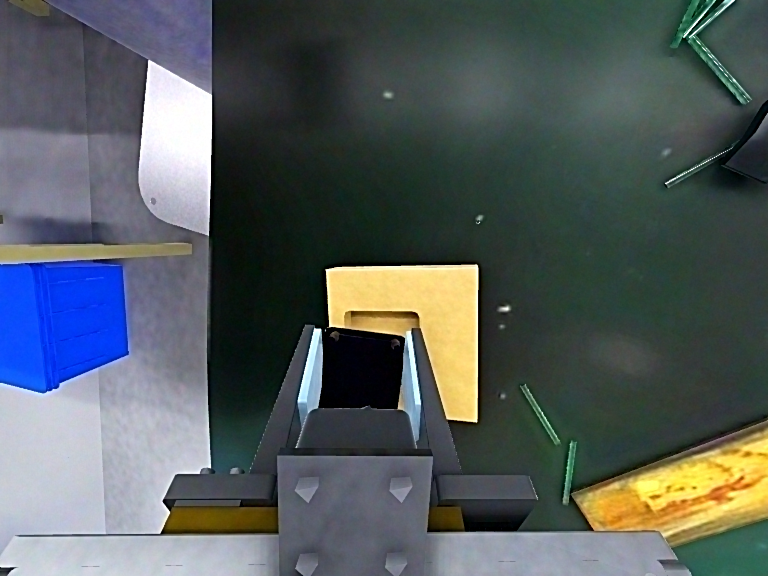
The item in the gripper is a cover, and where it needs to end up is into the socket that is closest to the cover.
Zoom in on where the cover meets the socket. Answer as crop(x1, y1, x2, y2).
crop(280, 210, 500, 430)
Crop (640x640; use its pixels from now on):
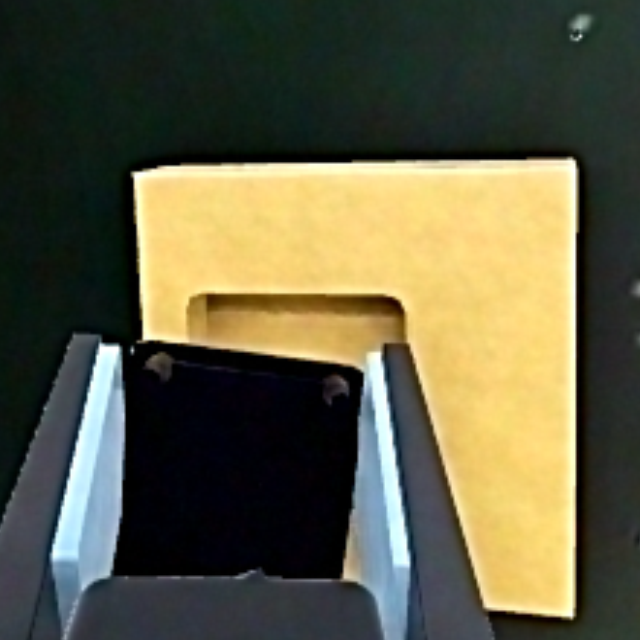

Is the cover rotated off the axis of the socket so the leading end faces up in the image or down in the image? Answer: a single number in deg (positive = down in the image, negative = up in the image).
9.8

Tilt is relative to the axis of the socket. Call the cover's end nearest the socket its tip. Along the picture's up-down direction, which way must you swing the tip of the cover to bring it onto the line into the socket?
Upward

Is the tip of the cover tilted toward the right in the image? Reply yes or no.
no

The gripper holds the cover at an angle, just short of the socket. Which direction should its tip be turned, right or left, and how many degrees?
Right, 16.3 degrees

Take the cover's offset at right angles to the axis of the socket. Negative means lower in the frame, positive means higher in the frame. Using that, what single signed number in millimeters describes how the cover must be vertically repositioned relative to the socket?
+3.1 mm

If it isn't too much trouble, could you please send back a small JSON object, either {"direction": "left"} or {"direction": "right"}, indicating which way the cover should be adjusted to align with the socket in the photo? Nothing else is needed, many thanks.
{"direction": "right"}

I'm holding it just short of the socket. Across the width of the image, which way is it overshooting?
To the left.

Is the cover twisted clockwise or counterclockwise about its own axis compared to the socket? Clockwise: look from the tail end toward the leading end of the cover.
Clockwise

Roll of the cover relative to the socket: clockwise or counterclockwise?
Clockwise

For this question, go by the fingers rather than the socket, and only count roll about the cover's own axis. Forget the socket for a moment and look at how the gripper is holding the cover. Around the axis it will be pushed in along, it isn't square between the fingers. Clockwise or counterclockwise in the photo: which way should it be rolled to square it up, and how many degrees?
counterclockwise, 6.0 degrees
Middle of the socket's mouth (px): [296, 413]
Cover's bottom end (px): [233, 483]
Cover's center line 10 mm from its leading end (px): [230, 499]
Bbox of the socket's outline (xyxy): [185, 291, 410, 539]
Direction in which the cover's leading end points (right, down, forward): [-0.04, 0.02, 1.00]
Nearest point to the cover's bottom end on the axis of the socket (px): [255, 467]
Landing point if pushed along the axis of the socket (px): [277, 427]
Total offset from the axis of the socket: 4.9 mm
